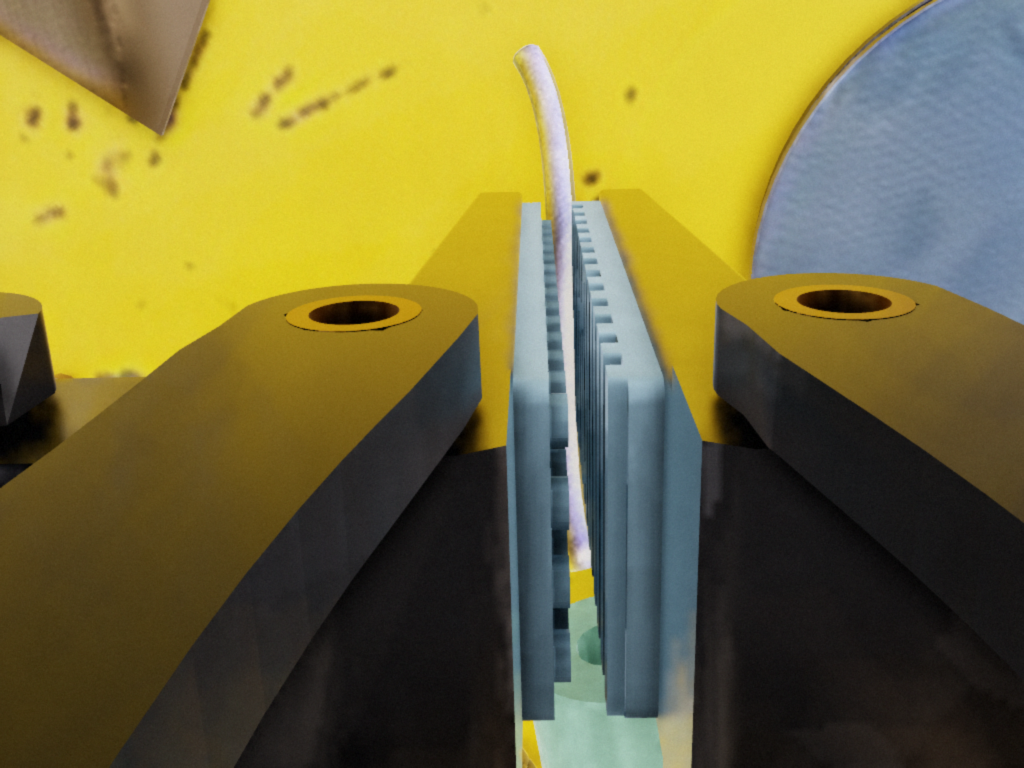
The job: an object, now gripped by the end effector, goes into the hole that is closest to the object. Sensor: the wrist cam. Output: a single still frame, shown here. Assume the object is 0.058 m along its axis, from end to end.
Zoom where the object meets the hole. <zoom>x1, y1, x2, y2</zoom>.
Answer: <zoom>280, 250, 790, 760</zoom>
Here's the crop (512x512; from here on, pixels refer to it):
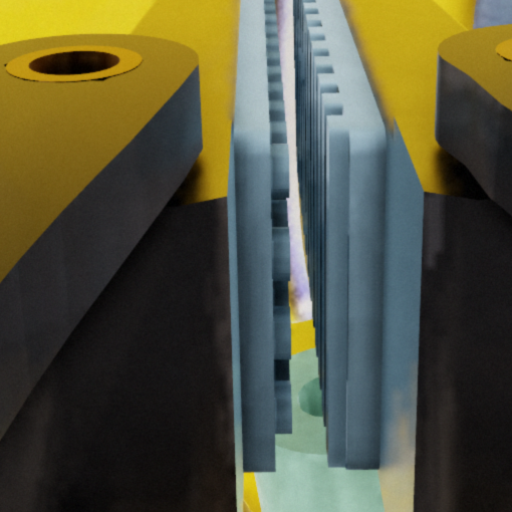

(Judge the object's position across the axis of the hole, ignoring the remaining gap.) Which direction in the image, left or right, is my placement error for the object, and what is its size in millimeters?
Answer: Left, 3 mm

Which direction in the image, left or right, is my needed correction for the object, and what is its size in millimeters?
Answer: Right, 3 mm

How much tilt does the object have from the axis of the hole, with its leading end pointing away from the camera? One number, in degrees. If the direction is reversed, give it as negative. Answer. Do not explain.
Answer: -26

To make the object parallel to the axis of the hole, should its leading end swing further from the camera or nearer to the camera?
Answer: further

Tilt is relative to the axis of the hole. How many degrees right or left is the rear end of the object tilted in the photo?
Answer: 5° right.

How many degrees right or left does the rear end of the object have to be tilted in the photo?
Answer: 5° left.
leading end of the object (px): (303, 322)
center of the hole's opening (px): (339, 394)
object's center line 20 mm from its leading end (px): (290, 133)
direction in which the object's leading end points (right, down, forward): [0.06, 0.99, -0.11]
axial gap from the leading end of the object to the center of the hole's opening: 0.009 m
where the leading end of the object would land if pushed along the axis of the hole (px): (315, 397)
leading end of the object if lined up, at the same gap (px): (327, 318)
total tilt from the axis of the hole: 26°
